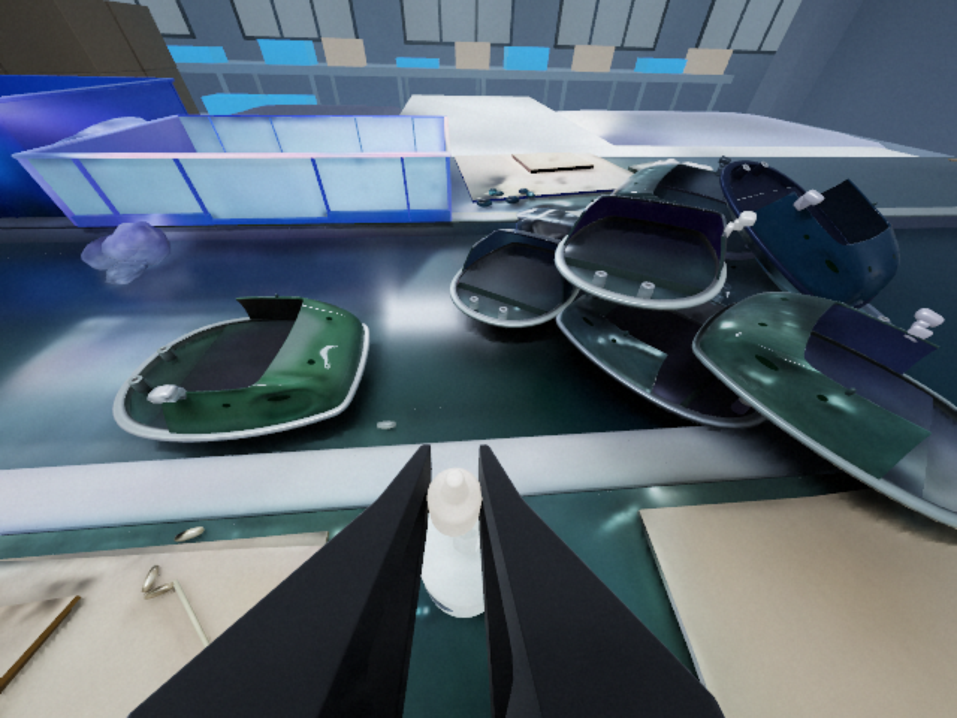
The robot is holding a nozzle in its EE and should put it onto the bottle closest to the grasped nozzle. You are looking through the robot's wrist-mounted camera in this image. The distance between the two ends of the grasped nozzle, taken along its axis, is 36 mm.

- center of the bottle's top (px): [466, 525]
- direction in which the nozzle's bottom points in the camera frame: [-0.04, 0.61, 0.79]
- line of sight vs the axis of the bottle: 16.8°
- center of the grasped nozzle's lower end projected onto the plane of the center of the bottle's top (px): [456, 529]

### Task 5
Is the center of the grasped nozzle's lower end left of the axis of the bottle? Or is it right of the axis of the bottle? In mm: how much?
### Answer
3.8 mm left

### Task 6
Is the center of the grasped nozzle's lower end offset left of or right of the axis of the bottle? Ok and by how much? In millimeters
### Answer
3.8 mm left

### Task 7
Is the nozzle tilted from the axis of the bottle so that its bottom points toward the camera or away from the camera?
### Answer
away

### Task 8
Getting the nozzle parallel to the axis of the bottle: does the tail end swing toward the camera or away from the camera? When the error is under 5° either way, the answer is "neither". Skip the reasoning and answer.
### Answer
away

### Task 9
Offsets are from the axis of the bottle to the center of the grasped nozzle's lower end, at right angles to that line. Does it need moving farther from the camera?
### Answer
Yes.

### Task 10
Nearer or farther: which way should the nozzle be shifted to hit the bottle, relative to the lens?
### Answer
Farther
